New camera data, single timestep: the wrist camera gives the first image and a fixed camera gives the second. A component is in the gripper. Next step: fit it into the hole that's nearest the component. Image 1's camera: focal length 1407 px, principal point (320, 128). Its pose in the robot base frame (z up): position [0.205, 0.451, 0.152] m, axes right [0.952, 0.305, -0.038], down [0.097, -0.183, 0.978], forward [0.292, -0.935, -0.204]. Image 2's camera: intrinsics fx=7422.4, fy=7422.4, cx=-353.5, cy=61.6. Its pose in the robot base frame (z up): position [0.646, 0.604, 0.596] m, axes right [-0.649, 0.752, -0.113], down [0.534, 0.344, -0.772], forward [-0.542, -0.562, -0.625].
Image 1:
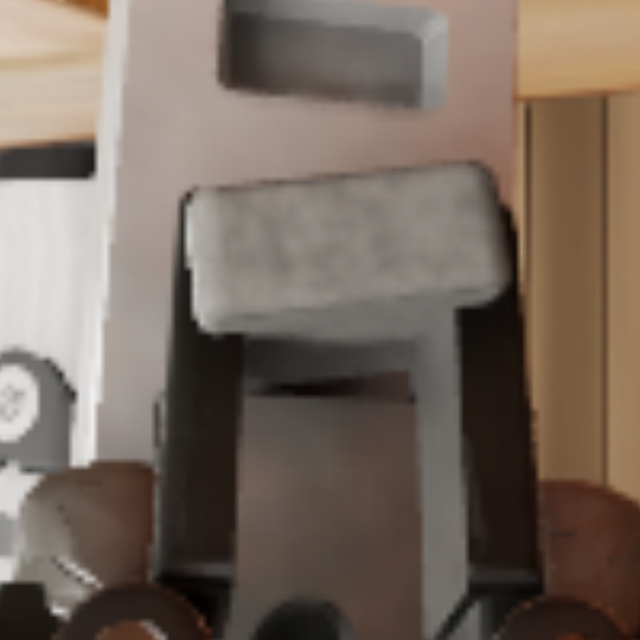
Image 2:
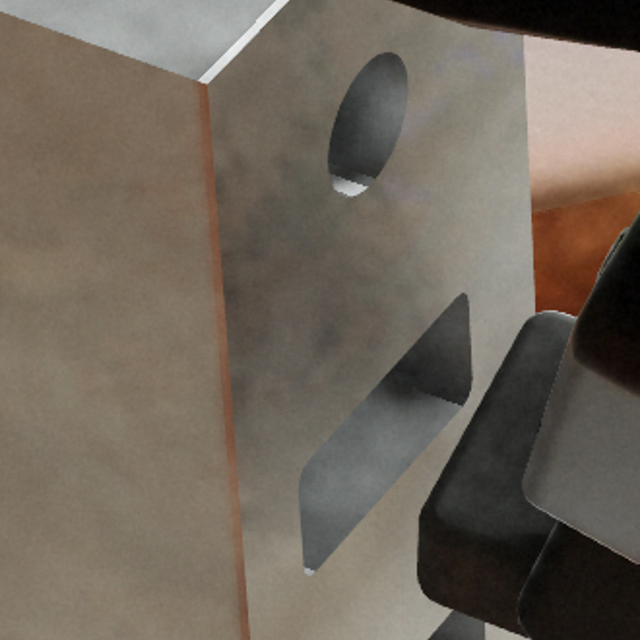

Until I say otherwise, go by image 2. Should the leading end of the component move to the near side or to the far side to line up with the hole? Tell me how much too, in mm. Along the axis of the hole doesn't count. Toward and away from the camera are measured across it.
near side, 2.3 mm

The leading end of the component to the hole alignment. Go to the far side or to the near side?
near side

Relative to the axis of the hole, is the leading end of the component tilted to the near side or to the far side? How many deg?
near side, 11°

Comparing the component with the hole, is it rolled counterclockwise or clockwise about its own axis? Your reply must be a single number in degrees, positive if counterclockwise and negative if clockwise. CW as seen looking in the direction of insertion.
+9

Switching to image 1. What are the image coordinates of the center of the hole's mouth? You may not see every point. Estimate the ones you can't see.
(320, 340)

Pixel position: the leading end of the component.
(311, 331)

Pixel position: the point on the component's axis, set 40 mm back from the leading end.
(351, 239)

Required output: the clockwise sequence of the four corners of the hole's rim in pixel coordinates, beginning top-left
(202, 276), (439, 293), (436, 403), (195, 390)

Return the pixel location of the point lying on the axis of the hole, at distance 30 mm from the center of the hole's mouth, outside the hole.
(387, 326)

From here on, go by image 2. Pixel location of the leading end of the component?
(470, 446)

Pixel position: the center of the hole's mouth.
(386, 433)

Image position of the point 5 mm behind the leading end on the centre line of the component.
(521, 465)

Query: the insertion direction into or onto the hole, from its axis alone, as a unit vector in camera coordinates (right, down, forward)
[-0.81, -0.30, 0.51]

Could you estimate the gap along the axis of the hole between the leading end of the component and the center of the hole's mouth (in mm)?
7.1 mm

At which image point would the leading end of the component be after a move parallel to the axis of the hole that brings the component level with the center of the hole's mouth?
(402, 421)

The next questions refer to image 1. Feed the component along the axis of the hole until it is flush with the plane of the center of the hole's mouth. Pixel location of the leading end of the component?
(299, 334)

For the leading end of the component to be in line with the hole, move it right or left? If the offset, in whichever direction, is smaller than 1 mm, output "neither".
right
